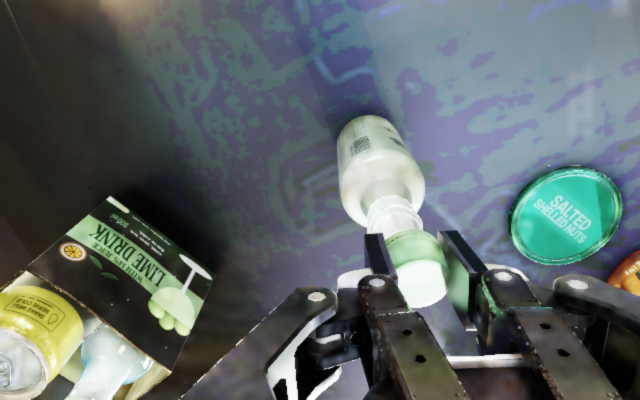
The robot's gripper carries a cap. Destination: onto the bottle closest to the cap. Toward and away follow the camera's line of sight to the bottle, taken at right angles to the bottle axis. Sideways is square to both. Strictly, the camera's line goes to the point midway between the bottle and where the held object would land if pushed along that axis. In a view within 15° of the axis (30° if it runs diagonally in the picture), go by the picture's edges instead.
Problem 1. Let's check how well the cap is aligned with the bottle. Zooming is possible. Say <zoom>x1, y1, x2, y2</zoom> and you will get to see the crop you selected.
<zoom>340, 170, 460, 290</zoom>
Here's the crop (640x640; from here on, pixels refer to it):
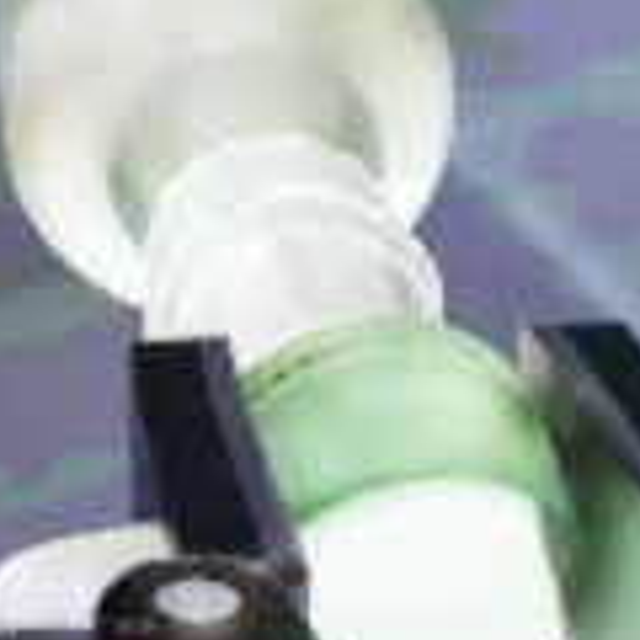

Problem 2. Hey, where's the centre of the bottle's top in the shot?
[326, 430]

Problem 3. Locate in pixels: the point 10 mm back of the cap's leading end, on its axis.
[395, 531]

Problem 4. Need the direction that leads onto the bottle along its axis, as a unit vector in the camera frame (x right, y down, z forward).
[0.02, -0.40, 0.92]

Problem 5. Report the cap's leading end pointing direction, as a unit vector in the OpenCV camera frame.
[0.00, -0.50, 0.87]

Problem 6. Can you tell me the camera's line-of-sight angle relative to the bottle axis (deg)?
32°

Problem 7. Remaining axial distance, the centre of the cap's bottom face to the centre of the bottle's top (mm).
3.9 mm

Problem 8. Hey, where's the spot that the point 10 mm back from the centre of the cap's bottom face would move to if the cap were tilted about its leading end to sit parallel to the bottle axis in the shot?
[395, 519]

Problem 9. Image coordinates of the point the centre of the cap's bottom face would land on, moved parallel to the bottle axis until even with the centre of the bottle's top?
[361, 422]

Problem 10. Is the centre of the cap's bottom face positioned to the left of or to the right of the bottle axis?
right

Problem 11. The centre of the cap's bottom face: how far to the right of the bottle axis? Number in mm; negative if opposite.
2.8

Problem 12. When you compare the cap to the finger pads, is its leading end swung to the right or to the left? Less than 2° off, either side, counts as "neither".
neither

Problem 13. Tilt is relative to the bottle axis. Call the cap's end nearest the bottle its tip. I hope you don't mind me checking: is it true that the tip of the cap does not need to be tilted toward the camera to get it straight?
Yes
